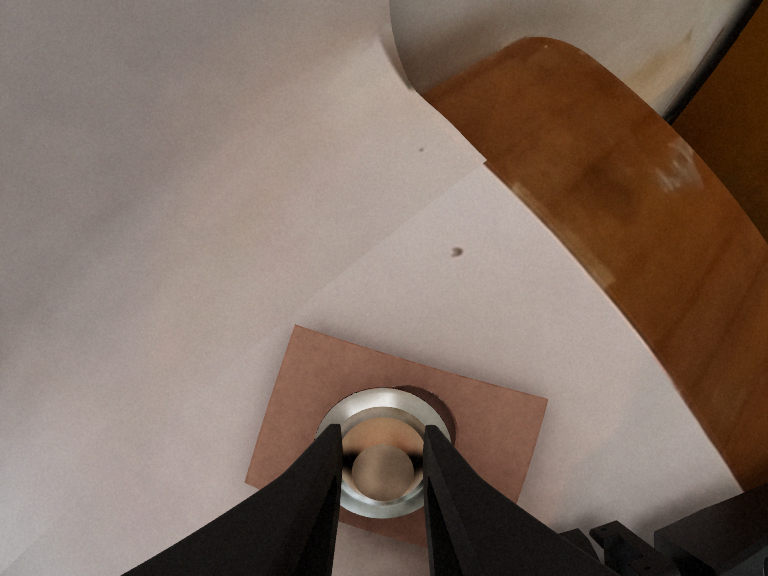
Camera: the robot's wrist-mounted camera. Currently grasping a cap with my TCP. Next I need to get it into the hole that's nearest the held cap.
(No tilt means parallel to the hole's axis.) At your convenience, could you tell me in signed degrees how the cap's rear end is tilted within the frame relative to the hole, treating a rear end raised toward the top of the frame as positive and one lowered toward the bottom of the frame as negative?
-6°
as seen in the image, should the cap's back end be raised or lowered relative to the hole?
it should be raised.
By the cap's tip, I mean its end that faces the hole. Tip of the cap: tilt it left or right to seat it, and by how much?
Right by 5°
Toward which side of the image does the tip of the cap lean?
Left
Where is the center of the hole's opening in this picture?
(404, 438)
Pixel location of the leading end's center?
(382, 454)
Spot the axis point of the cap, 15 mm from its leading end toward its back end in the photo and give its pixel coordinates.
(382, 467)
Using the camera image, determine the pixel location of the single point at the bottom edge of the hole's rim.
(404, 490)
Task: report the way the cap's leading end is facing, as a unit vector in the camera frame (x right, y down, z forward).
[-0.01, 0.16, 0.99]
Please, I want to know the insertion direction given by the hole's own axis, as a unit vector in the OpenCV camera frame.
[0.07, 0.26, 0.96]
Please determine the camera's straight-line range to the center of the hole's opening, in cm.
16.8 cm
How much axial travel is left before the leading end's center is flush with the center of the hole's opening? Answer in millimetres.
Hard to tell when looking along the axis: about 26 to 44 mm. A look from the side would help.
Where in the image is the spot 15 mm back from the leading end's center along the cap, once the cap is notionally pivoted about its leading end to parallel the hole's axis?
(378, 462)
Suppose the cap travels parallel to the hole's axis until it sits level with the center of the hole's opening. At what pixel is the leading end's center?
(389, 439)
